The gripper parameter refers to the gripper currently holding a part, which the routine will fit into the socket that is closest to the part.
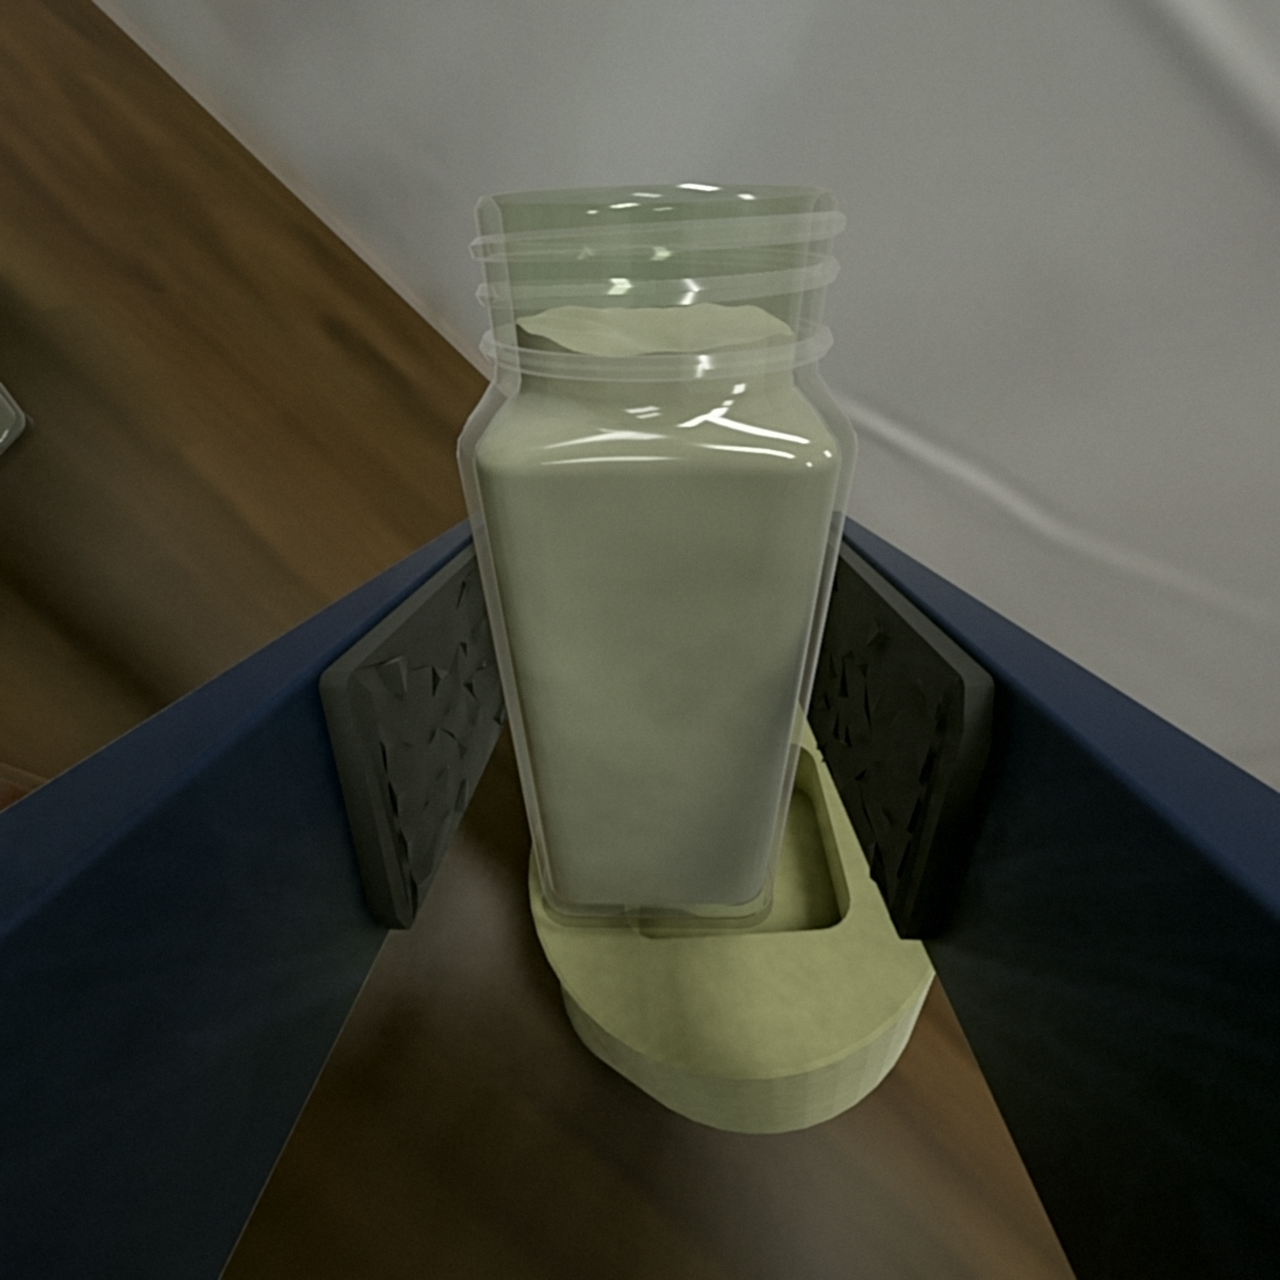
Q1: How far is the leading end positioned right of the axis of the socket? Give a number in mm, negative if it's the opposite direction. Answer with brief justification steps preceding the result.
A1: Leading end at (656, 826), socket at (726, 829)
Gap along the axis ≈ 7.5 mm
Pushed straight in, it lands at (661, 846)
Its miss has a component of 67.2 px left
Scale that way ≈ 4.84 px/mm
Offset = 67.2 / 4.84 = 13.9 mm
=> -13.9
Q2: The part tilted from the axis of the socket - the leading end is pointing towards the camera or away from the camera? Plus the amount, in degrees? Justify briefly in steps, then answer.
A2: If it were straight, the part would be seen about 33° from end-on
It's seen about 37° from end-on
Its tail end leans 37 - 33 = 4° away from the camera, so its leading end points towards the camera
=> Towards, 4 deg
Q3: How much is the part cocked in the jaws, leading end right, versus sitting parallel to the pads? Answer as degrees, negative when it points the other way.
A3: 0
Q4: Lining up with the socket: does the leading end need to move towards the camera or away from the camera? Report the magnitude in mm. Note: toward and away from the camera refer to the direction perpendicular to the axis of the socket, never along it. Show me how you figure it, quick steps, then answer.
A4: Leading end at (656, 826), socket at (726, 829)
Gap along the axis ≈ 7.5 mm
Pushed straight in, it lands at (661, 846)
Its miss has a component of 4.0 px towards the camera
Scale that way ≈ 4.41 px/mm
Offset = 4.0 / 4.41 = 0.9 mm
=> Away, 0.9 mm
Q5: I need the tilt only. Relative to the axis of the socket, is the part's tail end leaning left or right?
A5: Right
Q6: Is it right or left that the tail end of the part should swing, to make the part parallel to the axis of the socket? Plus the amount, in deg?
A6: Left, 9 deg
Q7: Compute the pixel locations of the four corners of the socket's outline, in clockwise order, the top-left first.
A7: (629, 757), (809, 739), (859, 927), (623, 941)
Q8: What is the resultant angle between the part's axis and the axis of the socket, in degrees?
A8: 10 deg
